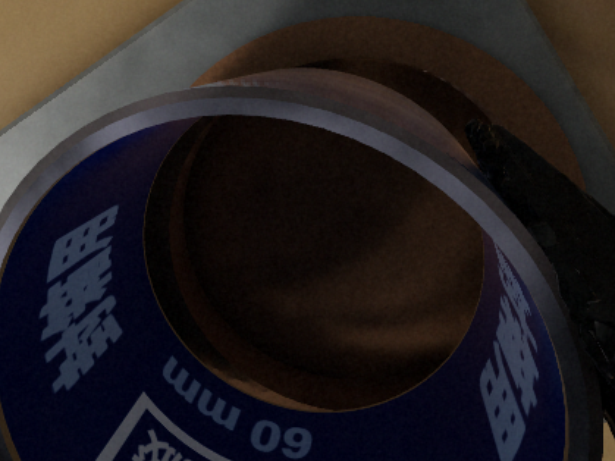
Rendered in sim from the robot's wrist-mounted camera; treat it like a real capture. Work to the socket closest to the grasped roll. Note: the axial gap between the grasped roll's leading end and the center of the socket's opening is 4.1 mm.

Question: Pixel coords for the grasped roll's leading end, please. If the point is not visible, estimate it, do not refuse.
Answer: [301, 254]
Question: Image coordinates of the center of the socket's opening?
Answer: [349, 245]
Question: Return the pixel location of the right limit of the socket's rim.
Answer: [547, 254]
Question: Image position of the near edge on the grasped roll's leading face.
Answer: [304, 67]
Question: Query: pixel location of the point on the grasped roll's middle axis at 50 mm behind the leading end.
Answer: [247, 393]
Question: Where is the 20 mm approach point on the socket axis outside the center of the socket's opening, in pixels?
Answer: [352, 284]
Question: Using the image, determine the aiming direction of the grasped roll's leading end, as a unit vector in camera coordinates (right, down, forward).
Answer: [0.23, -0.15, 0.96]
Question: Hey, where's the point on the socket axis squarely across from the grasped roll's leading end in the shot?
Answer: [349, 252]
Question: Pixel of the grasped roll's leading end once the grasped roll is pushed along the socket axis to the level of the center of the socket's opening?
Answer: [302, 247]
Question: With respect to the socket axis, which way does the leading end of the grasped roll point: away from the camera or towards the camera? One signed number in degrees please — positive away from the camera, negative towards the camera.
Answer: 1
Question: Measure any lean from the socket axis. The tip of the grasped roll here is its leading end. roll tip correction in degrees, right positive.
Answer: -5
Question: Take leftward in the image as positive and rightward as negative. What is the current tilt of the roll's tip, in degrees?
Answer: -5°
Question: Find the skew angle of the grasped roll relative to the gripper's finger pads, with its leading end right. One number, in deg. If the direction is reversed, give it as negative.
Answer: -1
